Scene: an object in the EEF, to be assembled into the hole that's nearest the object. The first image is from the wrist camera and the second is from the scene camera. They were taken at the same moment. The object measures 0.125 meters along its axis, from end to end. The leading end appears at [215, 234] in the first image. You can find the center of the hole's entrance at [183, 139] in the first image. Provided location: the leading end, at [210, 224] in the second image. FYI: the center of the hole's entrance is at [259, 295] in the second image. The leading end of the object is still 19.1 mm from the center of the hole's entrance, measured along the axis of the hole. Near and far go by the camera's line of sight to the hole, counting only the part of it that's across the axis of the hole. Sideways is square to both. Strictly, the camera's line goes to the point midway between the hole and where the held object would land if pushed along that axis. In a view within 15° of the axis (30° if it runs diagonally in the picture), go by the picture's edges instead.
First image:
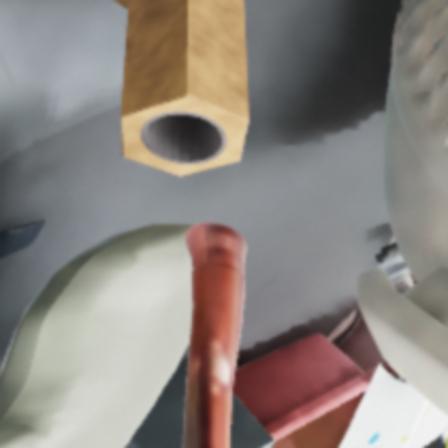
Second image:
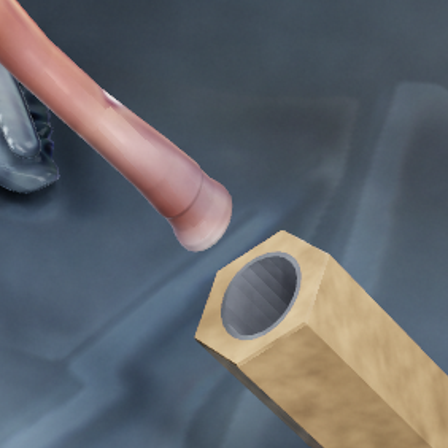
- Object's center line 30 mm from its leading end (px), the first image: [214, 402]
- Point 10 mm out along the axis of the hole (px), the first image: [182, 184]
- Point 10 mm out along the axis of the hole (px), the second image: [220, 257]
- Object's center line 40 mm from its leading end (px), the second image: [30, 49]
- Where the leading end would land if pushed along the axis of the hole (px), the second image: [286, 299]
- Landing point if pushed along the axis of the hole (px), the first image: [214, 145]
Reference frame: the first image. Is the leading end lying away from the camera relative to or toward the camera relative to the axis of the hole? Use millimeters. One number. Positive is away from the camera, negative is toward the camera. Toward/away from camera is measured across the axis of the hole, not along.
1.8
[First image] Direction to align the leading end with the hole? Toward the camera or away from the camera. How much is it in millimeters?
Toward, 1.8 mm
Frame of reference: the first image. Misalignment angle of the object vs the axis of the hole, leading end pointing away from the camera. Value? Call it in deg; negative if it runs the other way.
0
